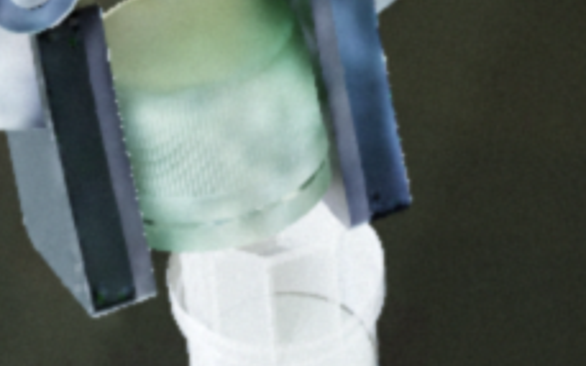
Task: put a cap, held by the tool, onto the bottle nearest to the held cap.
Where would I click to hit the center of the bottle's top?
[269, 199]

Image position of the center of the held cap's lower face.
[219, 190]

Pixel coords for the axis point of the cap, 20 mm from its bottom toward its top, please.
[186, 35]

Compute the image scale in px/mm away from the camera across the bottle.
6.4

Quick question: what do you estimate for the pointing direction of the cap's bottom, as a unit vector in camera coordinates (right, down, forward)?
[0.20, 0.83, 0.51]

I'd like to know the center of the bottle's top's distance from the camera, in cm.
70.7 cm

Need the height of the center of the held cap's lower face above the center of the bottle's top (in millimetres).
5.6 mm

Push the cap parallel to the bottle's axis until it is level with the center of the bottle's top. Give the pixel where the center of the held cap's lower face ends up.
[223, 226]

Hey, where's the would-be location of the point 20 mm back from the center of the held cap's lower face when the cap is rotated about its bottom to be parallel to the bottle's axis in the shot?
[206, 58]

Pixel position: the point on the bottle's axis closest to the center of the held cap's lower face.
[265, 164]

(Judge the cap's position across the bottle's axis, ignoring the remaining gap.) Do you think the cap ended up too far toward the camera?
Yes

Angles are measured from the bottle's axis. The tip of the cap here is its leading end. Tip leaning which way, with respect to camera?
Toward the camera.

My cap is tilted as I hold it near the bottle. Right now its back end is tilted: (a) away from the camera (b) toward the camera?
a

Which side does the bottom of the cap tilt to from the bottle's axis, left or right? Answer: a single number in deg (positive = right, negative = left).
5
